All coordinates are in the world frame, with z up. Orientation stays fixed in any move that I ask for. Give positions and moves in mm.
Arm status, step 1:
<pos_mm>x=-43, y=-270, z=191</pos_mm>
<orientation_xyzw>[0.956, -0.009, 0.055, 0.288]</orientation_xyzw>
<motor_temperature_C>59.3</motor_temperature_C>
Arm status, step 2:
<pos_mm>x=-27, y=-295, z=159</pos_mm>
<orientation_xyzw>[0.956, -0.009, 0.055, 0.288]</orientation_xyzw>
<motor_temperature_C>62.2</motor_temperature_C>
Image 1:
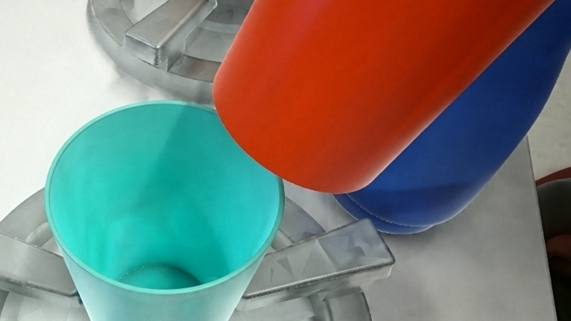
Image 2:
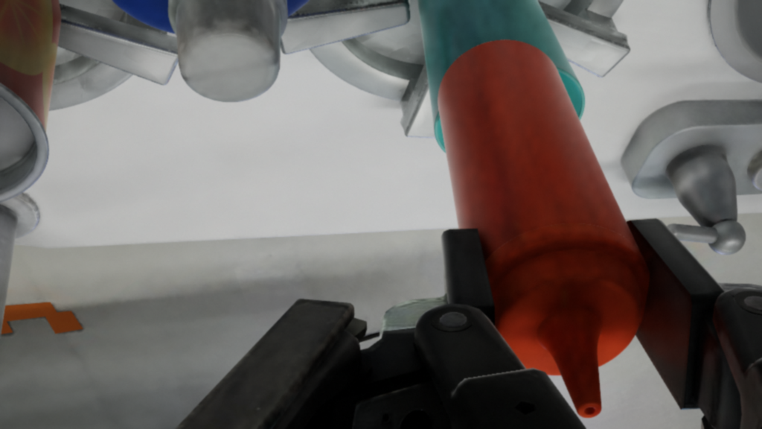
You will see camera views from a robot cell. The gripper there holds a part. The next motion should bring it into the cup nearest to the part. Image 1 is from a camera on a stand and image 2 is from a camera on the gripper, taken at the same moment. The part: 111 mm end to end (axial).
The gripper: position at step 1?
x=-43, y=-270, z=191
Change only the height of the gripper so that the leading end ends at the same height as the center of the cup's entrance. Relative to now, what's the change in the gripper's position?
x=0, y=0, z=-12
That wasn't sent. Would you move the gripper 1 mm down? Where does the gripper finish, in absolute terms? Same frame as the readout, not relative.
x=-27, y=-295, z=158
